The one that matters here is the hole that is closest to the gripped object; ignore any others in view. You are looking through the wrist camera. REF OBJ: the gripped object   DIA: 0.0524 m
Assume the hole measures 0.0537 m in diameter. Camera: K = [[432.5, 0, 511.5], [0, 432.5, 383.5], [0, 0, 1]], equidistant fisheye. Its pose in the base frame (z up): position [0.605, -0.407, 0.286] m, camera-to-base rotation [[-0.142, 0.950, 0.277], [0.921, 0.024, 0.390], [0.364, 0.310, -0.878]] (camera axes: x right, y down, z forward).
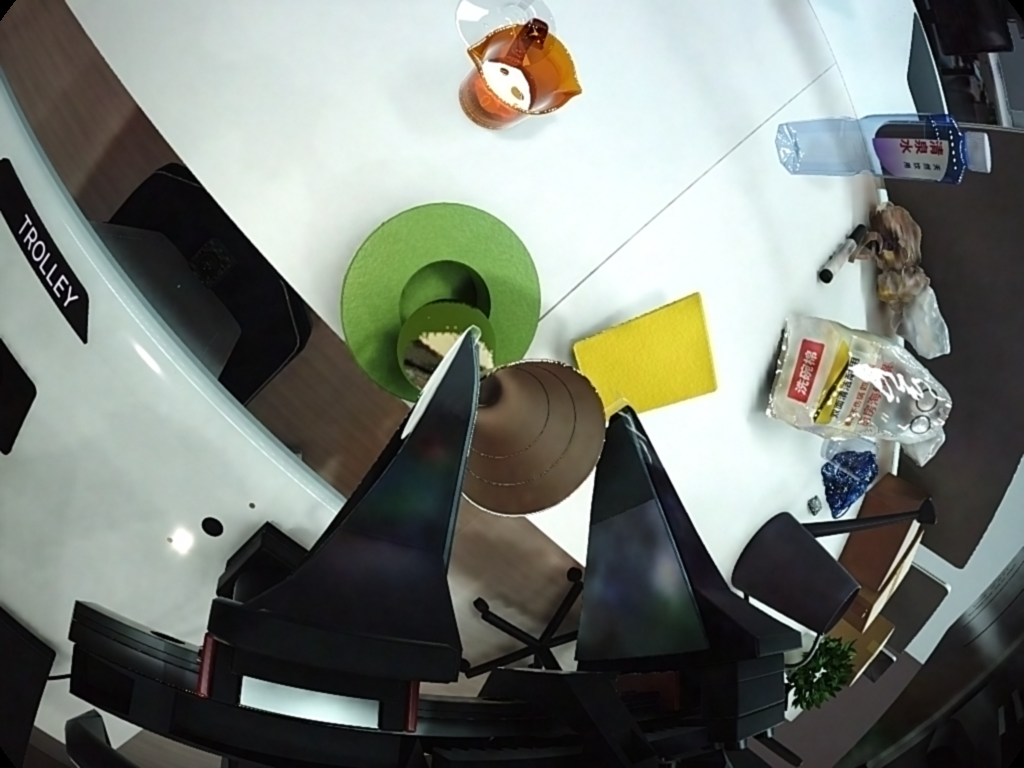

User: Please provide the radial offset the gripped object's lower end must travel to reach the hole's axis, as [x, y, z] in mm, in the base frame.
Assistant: [-18.3, 2.9, 0.0]
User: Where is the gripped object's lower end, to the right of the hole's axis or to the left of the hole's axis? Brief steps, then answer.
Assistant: Leading end at (447, 348), hole at (445, 307)
Gap along the axis ≈ 25.2 mm
Pushed straight in, it lands at (437, 338)
Its miss has a component of 9.7 px to the left
Scale that way ≈ 1.71 px/mm
Offset = 9.7 / 1.71 = 5.7 mm
Final answer: left
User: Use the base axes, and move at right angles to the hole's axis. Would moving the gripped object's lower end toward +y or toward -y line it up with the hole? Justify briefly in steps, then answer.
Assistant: Move to the right ≈ 5.7 mm, along [-0.15, 0.99, 0.00]
Move toward the bottom of the picture ≈ -17.6 mm, along [0.99, 0.15, 0.00]
y: 5.7 × 0.99 + -17.6 × 0.15 = 3.0 mm
Final answer: +y
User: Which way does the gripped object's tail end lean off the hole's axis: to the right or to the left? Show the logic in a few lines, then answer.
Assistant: Leading end at (447, 348)
50 mm back along its center line: (467, 372)
If it were straight, that would be at (474, 377)
The difference has a component of 6.8 px to the left
At about 2.35 px/mm, that's 6.8 / 2.35 = 2.9 mm
Its tail end leans asin(2.9 / 50) = 3° that way, so its leading end points to the right
Final answer: left
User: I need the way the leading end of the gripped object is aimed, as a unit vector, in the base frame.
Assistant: [0.04, 0.07, -1.00]
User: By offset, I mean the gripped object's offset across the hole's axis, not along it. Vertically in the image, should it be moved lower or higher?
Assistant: Higher
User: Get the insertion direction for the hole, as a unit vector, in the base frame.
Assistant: [0.00, 0.00, -1.00]
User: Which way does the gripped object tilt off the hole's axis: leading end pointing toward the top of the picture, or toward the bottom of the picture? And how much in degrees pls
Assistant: 3 deg down
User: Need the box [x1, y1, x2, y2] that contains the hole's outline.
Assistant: [399, 260, 490, 353]
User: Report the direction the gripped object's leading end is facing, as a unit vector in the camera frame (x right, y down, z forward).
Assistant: [-0.31, -0.27, 0.91]
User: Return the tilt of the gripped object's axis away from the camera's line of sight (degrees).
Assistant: 15
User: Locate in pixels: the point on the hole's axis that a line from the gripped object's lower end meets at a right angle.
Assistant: (456, 314)
